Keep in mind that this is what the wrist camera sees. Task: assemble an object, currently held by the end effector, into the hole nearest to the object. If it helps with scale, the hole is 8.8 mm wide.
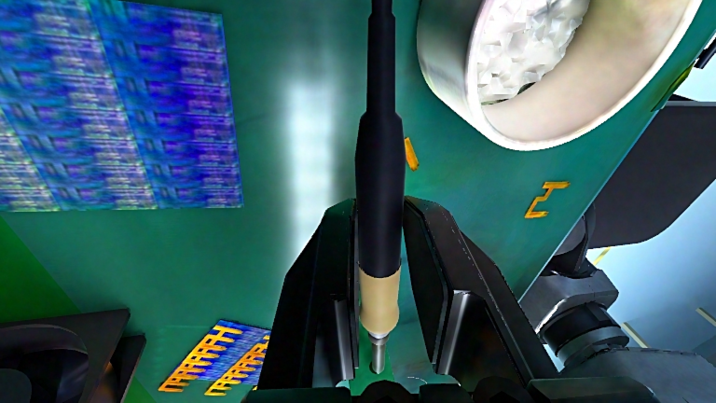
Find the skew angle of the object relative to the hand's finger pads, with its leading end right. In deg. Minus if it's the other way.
0
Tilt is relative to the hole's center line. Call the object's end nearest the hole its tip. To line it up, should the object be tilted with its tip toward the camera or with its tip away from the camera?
Tilt it 2° with its tip toward the camera.
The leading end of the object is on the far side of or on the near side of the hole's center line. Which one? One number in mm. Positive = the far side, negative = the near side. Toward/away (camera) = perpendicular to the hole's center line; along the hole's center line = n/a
-4.6
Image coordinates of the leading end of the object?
(378, 372)
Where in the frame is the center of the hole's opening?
(375, 366)
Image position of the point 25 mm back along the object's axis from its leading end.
(378, 357)
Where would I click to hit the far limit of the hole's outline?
(375, 360)
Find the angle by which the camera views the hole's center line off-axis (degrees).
22
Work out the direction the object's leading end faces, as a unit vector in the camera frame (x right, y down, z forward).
[0.04, 0.76, 0.65]
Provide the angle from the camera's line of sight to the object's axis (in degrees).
19
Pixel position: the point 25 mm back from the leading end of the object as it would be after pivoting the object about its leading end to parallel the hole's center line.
(378, 356)
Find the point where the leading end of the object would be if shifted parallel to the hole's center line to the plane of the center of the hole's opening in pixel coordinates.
(378, 374)
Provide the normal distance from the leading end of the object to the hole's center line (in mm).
4.9
